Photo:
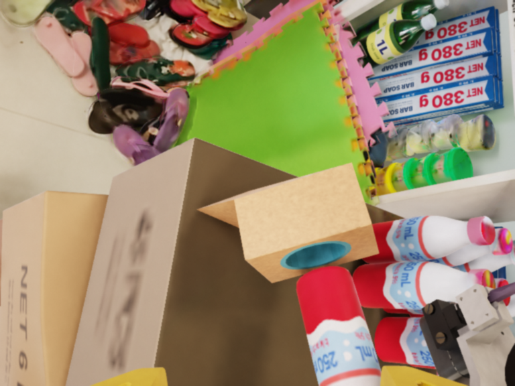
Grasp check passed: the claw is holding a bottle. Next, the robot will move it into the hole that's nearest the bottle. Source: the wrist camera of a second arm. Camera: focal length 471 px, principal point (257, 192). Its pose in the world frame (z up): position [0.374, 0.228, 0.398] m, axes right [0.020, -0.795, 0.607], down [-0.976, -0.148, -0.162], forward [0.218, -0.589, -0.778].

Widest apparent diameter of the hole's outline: 62 px
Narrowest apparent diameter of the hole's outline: 20 px
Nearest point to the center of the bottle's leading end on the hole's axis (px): (318, 267)
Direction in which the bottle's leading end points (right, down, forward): [-0.16, -0.79, 0.60]
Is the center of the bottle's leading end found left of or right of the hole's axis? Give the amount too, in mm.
0.8 mm right
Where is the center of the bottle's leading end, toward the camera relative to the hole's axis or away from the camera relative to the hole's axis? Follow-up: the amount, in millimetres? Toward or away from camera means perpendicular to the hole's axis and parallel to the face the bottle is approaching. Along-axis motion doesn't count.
Hard to tell from this view: somewhere between 22.0 mm away and 32.0 mm away. I'd look again from closer, or from another side.
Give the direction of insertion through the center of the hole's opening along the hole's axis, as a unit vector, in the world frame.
[0.94, 0.00, -0.33]
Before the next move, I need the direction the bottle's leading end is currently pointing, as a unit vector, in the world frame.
[0.89, -0.11, -0.44]
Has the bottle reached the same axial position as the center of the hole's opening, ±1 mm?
No
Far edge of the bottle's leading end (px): (325, 288)
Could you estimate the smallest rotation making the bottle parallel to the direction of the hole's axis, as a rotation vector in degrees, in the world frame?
[2, -7, 6]
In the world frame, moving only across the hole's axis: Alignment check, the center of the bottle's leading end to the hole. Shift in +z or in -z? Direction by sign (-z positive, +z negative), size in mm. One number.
-17.8
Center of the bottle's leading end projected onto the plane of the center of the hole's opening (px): (319, 266)
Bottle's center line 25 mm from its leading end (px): (330, 306)
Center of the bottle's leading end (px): (322, 278)
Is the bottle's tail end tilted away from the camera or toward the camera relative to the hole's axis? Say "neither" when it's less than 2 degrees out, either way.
Toward
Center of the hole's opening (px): (315, 256)
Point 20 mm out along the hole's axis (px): (322, 280)
